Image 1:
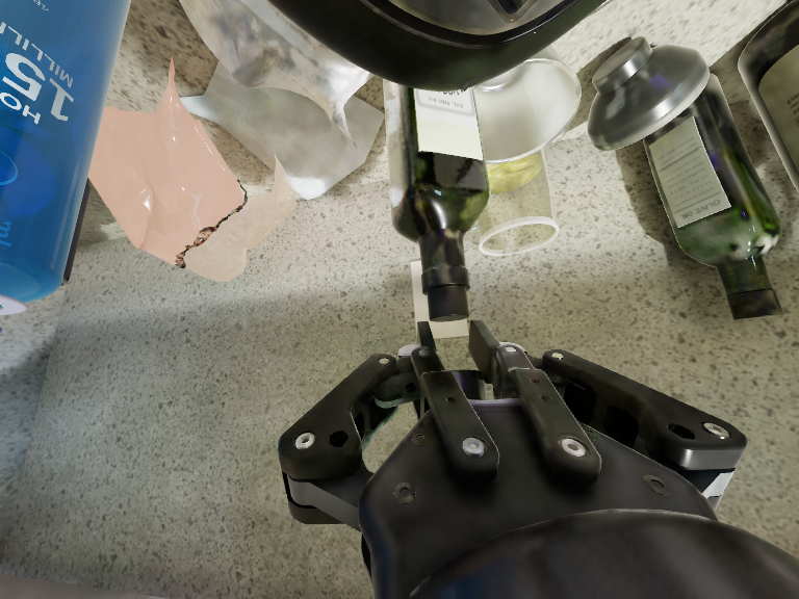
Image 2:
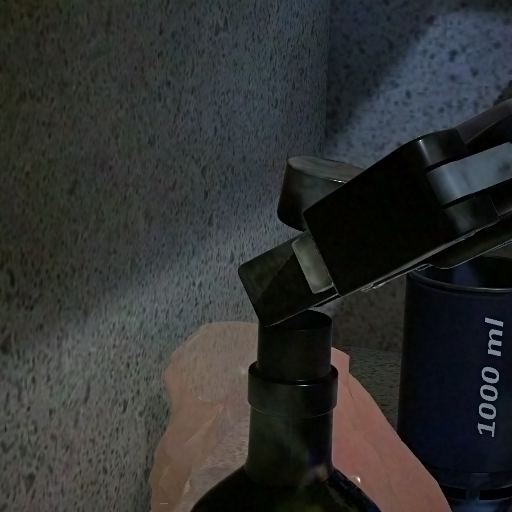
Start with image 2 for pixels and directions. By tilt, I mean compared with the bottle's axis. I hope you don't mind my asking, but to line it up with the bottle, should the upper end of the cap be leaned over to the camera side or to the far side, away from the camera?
Far side

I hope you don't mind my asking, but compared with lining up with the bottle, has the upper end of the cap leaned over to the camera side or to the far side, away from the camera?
Camera side

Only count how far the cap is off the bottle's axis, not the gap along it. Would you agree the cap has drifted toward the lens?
Yes

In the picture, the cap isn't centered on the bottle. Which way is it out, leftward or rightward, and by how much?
Rightward, 7.0 mm

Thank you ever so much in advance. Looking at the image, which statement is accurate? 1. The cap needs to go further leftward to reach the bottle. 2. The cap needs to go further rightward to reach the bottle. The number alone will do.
1

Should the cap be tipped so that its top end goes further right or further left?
left
